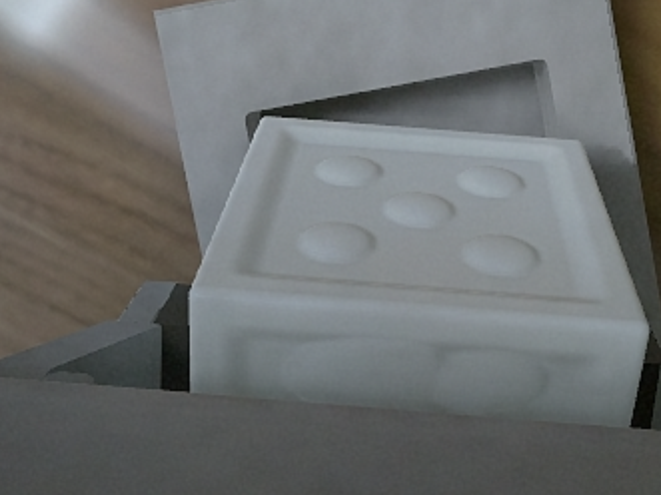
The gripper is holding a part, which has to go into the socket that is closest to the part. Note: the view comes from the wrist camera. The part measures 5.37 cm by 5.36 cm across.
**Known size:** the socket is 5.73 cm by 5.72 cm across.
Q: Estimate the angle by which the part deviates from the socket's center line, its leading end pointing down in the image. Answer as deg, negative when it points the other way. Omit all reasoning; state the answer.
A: -19
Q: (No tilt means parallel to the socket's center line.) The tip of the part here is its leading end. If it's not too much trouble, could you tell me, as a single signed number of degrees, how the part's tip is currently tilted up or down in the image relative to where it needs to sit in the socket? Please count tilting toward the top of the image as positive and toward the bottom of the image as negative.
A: +19°
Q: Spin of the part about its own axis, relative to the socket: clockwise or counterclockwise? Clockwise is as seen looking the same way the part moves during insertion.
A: clockwise
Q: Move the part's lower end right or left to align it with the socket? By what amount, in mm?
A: right, 2.4 mm
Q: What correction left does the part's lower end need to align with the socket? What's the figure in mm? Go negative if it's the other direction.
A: -2.4
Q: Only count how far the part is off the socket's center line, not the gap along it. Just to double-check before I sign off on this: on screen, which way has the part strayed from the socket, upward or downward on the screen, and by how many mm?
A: Downward, 3.2 mm
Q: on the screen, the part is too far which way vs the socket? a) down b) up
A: a
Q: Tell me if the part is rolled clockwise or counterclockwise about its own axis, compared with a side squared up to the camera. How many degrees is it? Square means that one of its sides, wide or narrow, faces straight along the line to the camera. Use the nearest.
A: clockwise, 3°
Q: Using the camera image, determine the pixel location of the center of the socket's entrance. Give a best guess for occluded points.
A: (421, 235)
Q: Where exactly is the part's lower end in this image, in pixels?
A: (409, 264)
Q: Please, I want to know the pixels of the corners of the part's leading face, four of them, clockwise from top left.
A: (260, 113), (583, 138), (540, 398), (256, 375)
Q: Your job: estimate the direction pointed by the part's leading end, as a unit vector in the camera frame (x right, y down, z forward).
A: [0.04, -0.39, 0.92]
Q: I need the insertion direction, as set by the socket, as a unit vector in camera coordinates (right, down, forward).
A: [0.02, -0.07, 1.00]
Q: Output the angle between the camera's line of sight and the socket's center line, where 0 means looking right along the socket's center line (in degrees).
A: 11°
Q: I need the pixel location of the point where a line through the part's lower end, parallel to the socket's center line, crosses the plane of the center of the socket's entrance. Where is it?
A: (408, 252)
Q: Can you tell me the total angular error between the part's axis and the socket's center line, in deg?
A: 19°
